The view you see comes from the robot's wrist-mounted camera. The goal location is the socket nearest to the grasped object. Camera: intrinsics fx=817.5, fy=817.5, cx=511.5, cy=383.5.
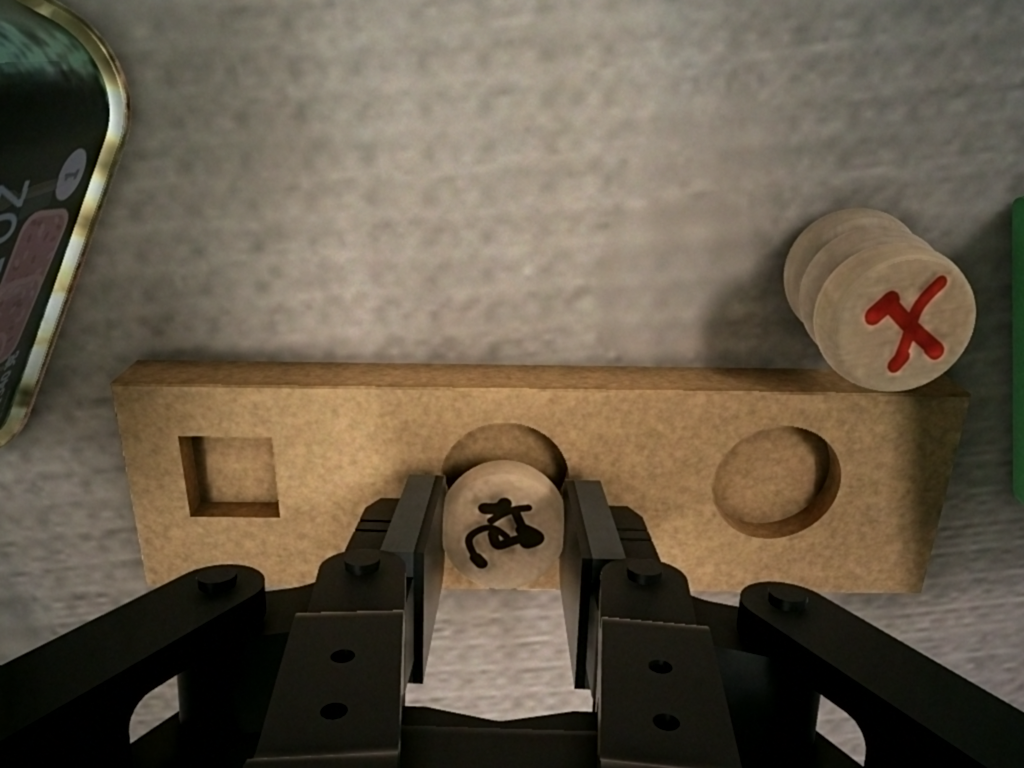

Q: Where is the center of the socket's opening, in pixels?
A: (504, 480)
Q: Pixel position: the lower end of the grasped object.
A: (503, 513)
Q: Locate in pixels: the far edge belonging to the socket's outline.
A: (504, 536)
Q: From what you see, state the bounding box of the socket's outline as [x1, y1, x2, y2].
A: [440, 422, 569, 536]
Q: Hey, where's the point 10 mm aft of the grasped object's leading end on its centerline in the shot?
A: (503, 534)
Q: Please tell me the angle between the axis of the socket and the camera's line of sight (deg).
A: 29
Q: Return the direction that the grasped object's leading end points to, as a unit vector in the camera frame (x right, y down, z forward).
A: [0.00, -0.24, 0.97]
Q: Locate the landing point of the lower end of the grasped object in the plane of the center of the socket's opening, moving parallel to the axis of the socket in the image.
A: (503, 509)
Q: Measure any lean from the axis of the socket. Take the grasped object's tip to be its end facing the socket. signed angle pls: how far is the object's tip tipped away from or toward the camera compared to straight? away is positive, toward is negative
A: +9°
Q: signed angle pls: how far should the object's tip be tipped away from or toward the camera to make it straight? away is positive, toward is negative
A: -9°
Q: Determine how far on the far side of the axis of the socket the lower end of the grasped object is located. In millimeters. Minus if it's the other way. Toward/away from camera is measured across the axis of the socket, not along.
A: 6.6
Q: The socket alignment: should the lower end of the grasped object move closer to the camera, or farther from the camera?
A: Closer
